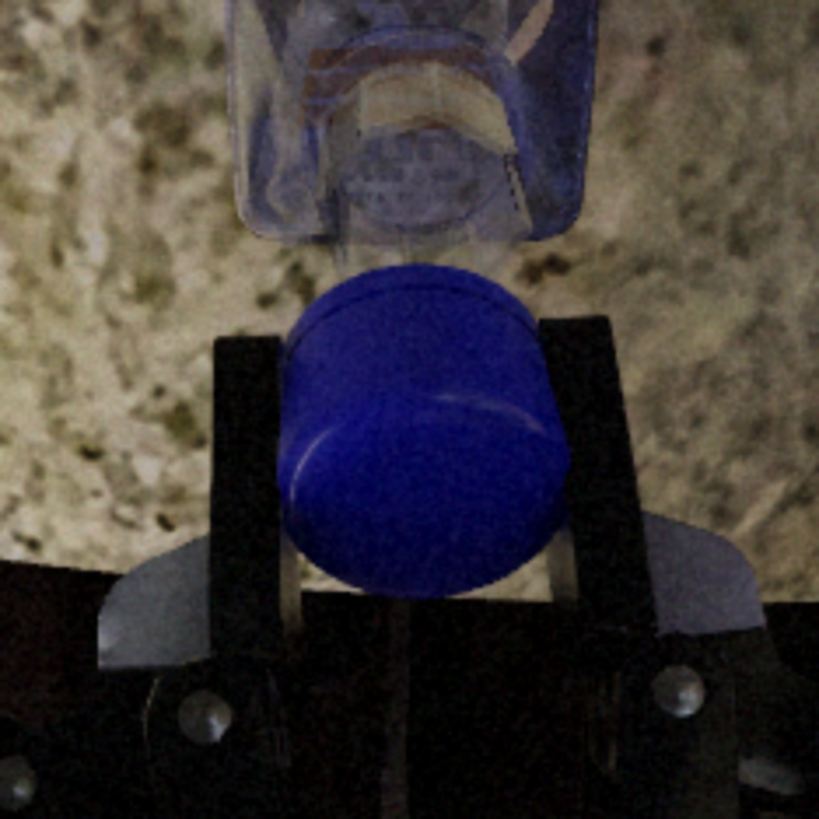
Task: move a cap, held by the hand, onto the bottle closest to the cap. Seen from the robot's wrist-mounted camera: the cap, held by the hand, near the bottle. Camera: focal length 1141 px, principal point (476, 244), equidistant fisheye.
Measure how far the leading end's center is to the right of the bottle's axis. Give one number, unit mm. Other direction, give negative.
-2.7

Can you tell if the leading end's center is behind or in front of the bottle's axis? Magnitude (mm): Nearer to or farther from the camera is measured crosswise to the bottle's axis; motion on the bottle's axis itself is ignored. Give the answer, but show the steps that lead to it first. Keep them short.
Leading end at (414, 377), bottle at (424, 214)
Gap along the axis ≈ 10.4 mm
Pushed straight on, it lands at (411, 331)
Its miss has a component of 116.1 px away from the viewer
Scale that way ≈ 7.31 px/mm
Offset = 116.1 / 7.31 = 15.9 mm
Final answer: Behind, 15.9 mm

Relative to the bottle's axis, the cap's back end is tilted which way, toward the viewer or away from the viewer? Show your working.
Leading end at (414, 377)
20 mm back along its center line: (425, 497)
If it were straight, that would be at (421, 483)
The difference has a component of 15.7 px away from the viewer
At about 7.58 px/mm, that's 15.7 / 7.58 = 2.1 mm
Its back end leans asin(2.1 / 20) = 6° that way, so its leading end points toward the viewer
Final answer: Away

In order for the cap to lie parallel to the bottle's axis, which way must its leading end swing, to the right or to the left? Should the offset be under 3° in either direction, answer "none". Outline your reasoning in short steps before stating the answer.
Leading end at (414, 377)
20 mm back along its center line: (425, 497)
If it were straight, that would be at (421, 483)
The difference has a component of 2.6 px to the right
At about 9.77 px/mm, that's 2.6 / 9.77 = 0.3 mm
Its back end leans asin(0.3 / 20) = 1° that way, so its leading end points to the left
Final answer: none

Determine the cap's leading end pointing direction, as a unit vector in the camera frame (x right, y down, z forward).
[-0.10, -0.53, 0.84]

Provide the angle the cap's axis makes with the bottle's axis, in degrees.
6°
